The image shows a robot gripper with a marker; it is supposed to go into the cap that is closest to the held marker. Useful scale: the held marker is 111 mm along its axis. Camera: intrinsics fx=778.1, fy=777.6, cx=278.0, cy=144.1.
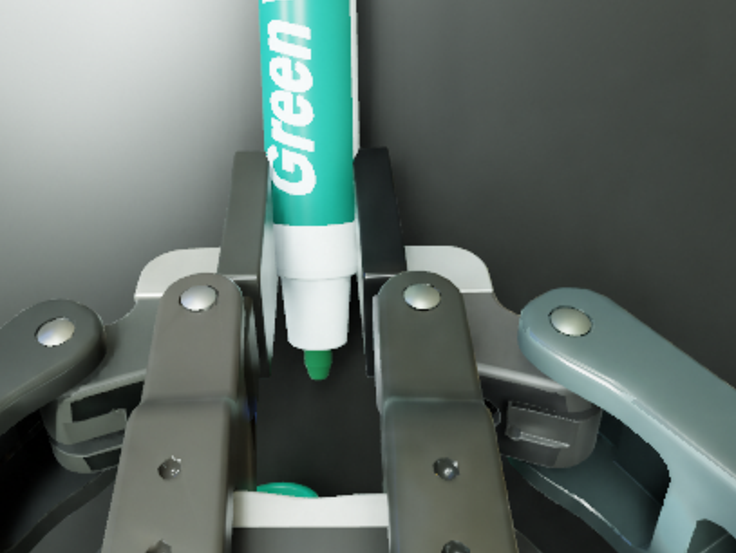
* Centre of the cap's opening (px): (277,501)
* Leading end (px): (318,377)
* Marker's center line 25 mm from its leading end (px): (314,248)
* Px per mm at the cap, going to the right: 5.1
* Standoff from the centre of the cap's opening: 24.9 mm
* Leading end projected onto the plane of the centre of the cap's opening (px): (325,505)

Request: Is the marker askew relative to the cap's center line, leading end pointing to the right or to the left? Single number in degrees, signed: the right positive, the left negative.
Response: -1

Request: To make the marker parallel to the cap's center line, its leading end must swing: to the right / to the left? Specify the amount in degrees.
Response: 1° right

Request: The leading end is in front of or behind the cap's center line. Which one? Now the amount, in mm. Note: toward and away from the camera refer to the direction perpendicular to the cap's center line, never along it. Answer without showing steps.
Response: 2.6 mm in front

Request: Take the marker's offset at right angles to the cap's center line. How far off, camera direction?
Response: 2.6 mm too close to the camera.

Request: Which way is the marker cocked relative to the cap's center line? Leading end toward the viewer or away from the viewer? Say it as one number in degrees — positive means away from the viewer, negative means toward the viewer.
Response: 1

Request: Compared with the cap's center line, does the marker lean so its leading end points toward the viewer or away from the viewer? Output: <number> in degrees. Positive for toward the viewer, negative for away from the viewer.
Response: -1

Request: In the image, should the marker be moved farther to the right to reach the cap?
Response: No
